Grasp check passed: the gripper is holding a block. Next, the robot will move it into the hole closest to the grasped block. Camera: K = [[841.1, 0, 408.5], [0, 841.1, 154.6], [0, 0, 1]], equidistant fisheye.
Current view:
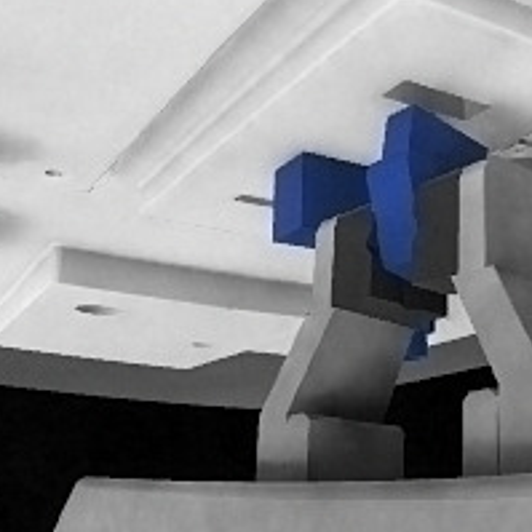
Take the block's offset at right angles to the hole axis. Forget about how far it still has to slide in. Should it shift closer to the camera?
No
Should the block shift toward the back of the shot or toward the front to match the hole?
Toward the back
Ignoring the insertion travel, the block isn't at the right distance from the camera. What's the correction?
Move it farther from the camera.
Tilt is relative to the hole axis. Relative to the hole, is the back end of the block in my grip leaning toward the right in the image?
No
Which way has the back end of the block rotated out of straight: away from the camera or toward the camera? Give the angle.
Toward the camera, 8°
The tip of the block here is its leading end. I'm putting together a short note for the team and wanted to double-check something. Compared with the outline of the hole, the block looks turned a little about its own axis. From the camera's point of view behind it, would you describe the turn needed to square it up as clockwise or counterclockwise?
Counterclockwise
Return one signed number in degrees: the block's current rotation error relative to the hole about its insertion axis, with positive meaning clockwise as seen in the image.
7
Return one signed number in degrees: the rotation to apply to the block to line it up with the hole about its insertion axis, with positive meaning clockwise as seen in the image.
-7
